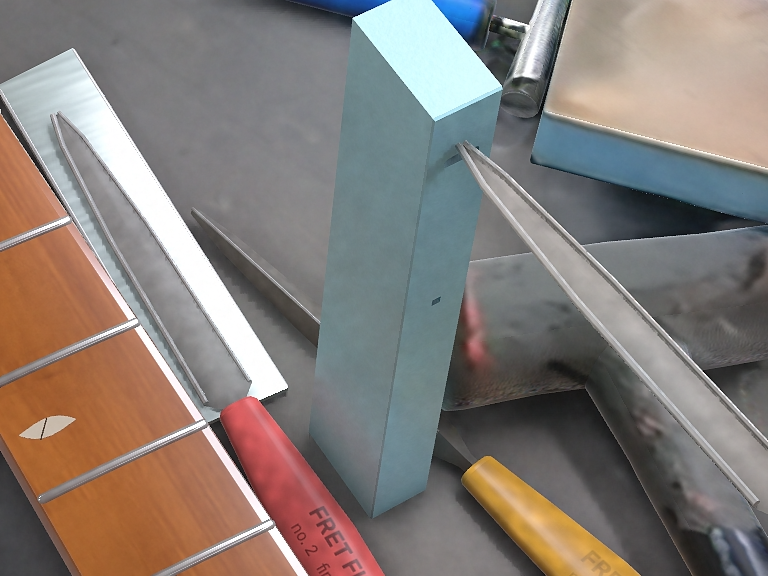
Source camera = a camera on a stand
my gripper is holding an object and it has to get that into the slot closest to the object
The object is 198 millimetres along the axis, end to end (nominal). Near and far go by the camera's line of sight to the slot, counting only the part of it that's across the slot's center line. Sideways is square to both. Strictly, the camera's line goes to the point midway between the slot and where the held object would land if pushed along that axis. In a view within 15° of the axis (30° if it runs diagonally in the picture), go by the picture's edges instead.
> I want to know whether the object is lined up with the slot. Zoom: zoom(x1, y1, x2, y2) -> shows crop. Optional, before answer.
zoom(420, 100, 600, 280)
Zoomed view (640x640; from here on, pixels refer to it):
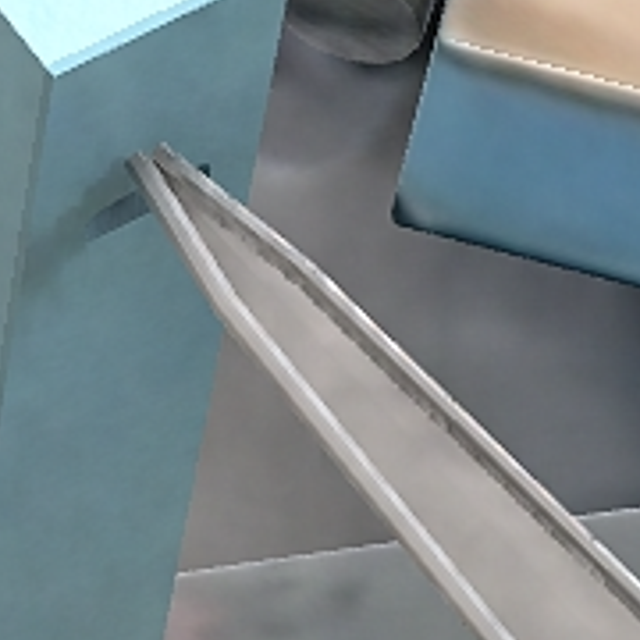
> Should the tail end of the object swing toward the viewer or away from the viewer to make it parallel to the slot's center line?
away
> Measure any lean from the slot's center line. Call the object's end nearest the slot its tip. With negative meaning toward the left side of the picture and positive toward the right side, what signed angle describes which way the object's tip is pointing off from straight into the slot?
-3°
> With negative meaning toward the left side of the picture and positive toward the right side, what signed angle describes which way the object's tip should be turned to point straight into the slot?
+3°
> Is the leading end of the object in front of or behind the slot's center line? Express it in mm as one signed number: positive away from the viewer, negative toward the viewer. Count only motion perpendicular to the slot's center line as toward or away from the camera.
-5.3
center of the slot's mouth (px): (148, 198)
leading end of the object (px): (144, 155)
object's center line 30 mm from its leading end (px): (471, 511)
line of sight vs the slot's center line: 64 deg
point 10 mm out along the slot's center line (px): (250, 326)
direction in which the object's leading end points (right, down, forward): [-0.56, -0.66, 0.51]
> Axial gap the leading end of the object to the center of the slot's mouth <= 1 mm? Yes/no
yes
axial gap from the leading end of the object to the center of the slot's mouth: 0.5 mm
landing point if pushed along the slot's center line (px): (139, 149)
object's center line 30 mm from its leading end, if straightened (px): (460, 550)
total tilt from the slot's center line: 6 deg
